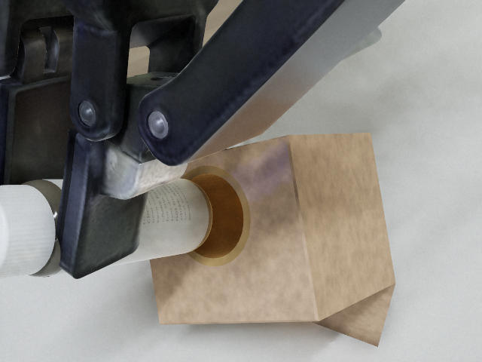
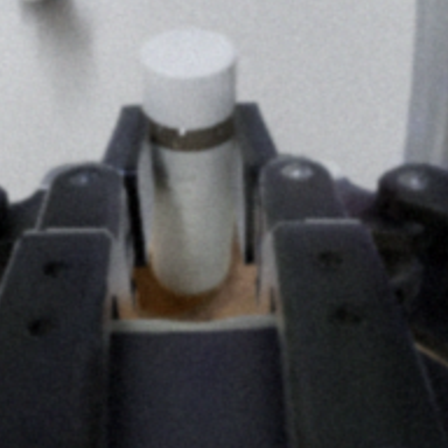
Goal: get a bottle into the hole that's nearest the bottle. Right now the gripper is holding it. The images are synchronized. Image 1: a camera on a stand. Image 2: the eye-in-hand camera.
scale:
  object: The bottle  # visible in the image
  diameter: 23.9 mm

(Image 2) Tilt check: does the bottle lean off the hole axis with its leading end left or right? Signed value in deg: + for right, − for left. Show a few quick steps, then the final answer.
Leading end at (191, 268)
50 mm back along its center line: (189, 148)
If it were straight, that would be at (197, 136)
The difference has a component of 7.4 px left
At about 4.01 px/mm, that's 7.4 / 4.01 = 1.8 mm
Its tail end leans asin(1.8 / 50) = 2° that way, so its leading end points right
Answer: 2

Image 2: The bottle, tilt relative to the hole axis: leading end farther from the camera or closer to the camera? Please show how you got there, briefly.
If it were straight, the bottle would be seen about 41° from end-on
It's seen about 36° from end-on
Its tail end leans 41 - 36 = 5° closer to the camera, so its leading end points farther from the camera
Answer: farther

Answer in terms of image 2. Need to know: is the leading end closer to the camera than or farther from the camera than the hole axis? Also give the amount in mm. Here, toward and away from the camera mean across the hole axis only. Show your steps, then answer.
Image 2: leading end at (191, 268), hole at (166, 280)
Image 1: leading end at (184, 215), hole at (209, 216)
Let g be the gap along the axis, d the offset away from image 2's camera, and s the offset to the right in image 2
s ≈ 7.5 mm
In image 2 it looks 4.1 mm out along the axis: 0.64 g + 0.77 d - 0.03 s = 4.1
In image 1 it looks -1.7 mm across the axis (down is positive): 0.78 d - 0.63 s = -1.7
Solving: g = 2.1 mm, d = 3.9 mm
Answer: farther, 3.9 mm

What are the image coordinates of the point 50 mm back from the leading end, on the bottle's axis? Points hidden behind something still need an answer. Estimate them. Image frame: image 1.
(68, 225)

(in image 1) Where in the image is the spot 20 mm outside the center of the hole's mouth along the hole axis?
(166, 224)

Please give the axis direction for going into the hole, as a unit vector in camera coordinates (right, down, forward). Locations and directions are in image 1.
[0.59, -0.07, 0.81]

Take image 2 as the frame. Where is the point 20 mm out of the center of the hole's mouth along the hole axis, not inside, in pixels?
(166, 236)

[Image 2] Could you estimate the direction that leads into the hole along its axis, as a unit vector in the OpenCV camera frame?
[-0.01, 0.86, 0.51]

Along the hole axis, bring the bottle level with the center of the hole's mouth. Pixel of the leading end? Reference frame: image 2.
(190, 272)

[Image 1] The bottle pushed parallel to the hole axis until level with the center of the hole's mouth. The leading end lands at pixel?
(188, 214)
